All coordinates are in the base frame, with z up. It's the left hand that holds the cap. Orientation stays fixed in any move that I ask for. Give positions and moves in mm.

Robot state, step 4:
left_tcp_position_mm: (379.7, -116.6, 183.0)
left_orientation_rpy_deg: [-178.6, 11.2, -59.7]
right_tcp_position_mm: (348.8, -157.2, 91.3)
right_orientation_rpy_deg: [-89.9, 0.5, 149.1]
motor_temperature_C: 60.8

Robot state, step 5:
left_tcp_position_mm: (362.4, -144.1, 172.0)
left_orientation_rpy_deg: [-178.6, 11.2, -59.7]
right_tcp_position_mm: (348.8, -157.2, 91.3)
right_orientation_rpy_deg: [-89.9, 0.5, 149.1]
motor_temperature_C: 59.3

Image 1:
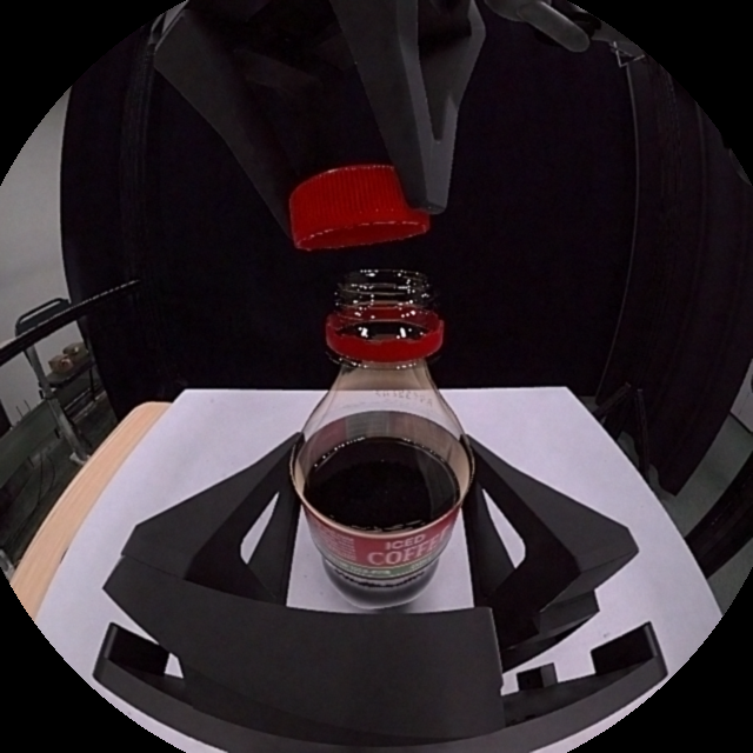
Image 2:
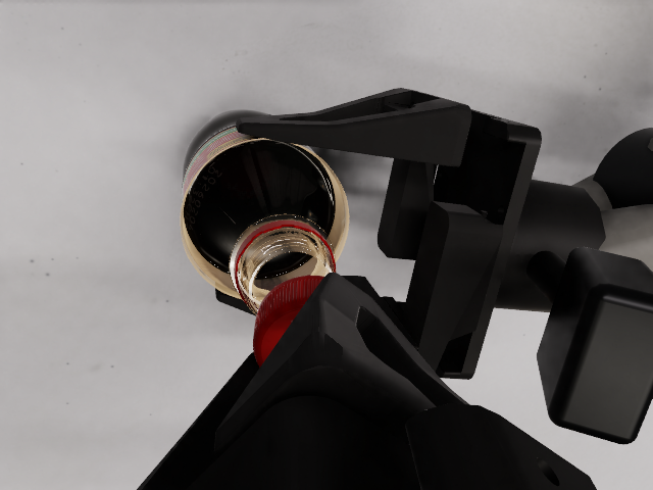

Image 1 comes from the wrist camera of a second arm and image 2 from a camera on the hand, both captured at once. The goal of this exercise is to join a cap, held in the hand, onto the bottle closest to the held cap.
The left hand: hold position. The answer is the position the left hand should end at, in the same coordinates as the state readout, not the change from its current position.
(362.4, -144.1, 172.0)
